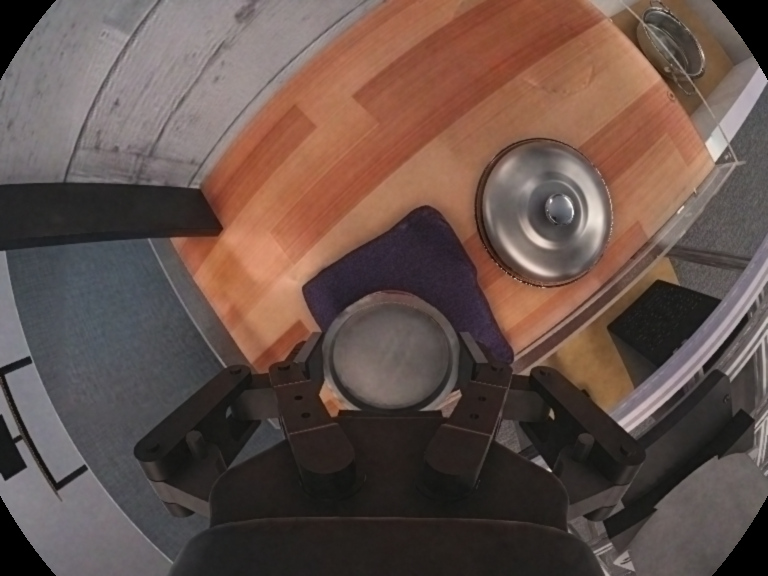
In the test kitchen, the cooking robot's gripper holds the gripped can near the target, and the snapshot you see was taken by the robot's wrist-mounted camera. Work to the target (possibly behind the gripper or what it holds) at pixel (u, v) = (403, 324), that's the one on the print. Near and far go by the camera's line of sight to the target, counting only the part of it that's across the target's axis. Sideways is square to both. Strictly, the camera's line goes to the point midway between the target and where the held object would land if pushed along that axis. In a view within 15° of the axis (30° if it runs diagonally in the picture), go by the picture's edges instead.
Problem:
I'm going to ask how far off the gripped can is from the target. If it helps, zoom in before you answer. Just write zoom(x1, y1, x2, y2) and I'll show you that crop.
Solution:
zoom(280, 130, 630, 480)
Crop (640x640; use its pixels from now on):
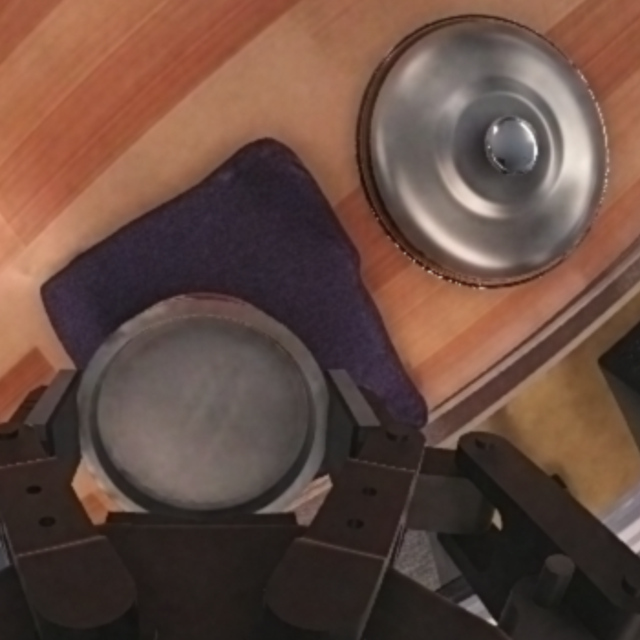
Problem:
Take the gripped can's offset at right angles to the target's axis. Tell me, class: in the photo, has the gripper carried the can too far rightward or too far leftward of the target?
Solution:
It has carried it too far leftward.
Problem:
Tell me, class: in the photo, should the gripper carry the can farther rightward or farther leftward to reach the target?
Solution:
It should carry it farther rightward.
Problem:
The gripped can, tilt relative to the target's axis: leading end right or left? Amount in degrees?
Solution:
left, 8°
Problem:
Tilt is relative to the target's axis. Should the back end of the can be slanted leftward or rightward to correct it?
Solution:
It should be slanted leftward.
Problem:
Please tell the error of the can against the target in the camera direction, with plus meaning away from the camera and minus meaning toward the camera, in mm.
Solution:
+9.6 mm
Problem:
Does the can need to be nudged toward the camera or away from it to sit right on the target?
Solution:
Toward it
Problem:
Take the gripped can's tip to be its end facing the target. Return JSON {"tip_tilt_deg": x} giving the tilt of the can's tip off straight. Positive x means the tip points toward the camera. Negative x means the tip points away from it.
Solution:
{"tip_tilt_deg": -7}
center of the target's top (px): (225, 356)
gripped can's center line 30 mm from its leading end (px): (201, 426)
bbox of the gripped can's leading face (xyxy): [106, 292, 301, 476]
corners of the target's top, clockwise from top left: (24, 276), (287, 125), (435, 433), (173, 533)
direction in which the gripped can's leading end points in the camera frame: [0.03, -0.14, 0.99]
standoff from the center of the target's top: 9.9 mm
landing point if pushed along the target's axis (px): (209, 378)
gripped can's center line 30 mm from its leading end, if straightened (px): (180, 430)
